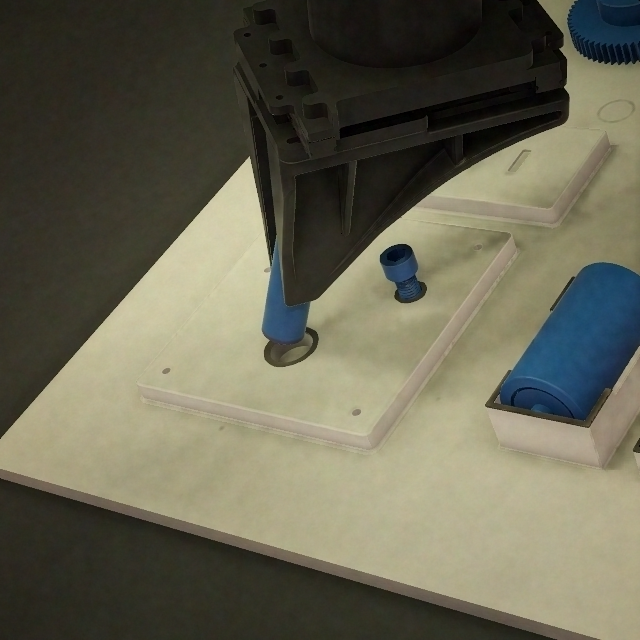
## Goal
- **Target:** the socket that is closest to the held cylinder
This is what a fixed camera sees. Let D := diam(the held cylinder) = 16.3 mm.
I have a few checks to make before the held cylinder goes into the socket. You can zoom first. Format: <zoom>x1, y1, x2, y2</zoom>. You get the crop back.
<zoom>250, 280, 350, 380</zoom>
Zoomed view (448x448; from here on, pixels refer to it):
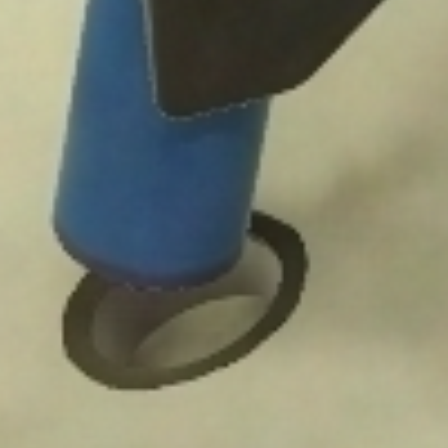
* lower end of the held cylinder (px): [147, 233]
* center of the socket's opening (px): [184, 298]
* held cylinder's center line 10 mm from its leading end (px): [164, 138]
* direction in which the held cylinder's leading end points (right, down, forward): [-0.15, 0.78, 0.61]
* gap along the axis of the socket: 0.008 m
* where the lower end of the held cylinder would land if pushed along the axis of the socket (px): [177, 299]
